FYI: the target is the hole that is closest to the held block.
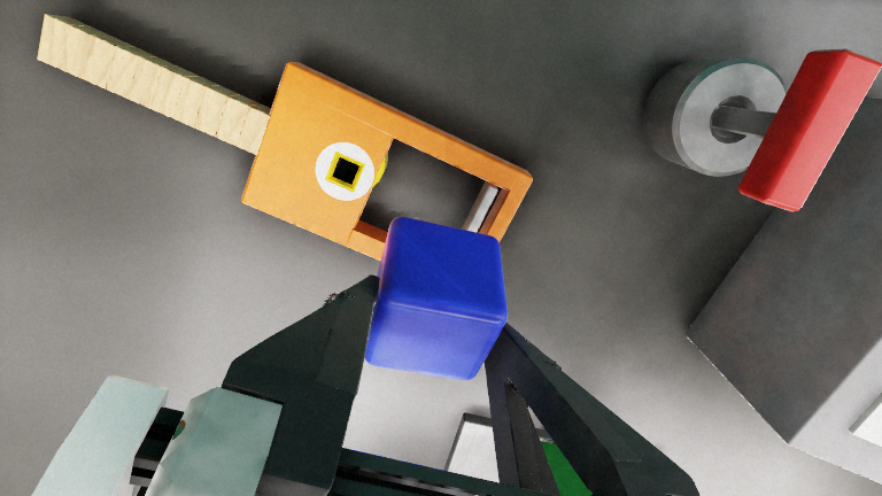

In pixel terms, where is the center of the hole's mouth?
(430, 209)
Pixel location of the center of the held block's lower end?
(435, 259)
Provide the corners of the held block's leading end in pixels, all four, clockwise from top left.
(395, 212), (499, 234), (469, 299), (376, 282)
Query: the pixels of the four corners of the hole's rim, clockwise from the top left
(392, 136), (509, 190), (464, 276), (352, 228)
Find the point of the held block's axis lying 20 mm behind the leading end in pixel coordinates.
(434, 298)
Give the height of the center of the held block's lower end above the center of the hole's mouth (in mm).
31
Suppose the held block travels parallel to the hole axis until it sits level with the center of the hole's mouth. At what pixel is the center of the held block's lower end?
(435, 234)
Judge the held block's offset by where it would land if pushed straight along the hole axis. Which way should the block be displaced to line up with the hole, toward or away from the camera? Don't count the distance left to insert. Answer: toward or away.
toward
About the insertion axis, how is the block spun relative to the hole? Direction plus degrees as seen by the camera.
CCW 9.8°
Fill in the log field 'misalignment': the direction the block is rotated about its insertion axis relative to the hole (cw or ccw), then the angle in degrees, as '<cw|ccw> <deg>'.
ccw 9.8
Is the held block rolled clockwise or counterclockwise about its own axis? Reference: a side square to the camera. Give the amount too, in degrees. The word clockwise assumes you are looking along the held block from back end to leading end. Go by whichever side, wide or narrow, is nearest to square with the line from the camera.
13.4 deg clockwise
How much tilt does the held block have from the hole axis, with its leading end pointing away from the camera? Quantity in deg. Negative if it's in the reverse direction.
-22.3
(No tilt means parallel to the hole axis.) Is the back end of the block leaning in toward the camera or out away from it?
away
